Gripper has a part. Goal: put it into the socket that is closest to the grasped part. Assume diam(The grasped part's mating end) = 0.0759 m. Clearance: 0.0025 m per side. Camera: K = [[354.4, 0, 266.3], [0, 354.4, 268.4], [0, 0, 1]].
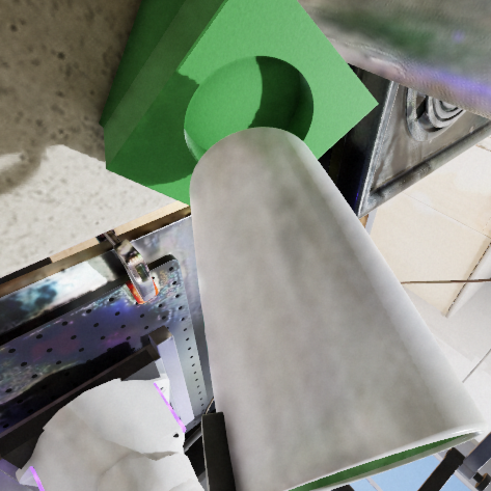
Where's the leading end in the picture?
(252, 182)
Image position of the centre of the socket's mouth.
(250, 126)
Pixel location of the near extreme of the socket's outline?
(227, 62)
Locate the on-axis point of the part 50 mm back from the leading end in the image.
(276, 248)
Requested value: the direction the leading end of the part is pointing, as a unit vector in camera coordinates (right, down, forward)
[-0.26, -0.78, 0.57]
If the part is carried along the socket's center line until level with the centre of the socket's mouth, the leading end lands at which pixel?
(237, 142)
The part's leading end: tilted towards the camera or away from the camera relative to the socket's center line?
away
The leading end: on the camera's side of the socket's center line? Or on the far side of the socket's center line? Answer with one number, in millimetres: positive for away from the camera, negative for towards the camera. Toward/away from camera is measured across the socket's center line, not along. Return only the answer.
7
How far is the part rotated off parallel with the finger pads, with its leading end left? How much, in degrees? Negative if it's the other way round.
3
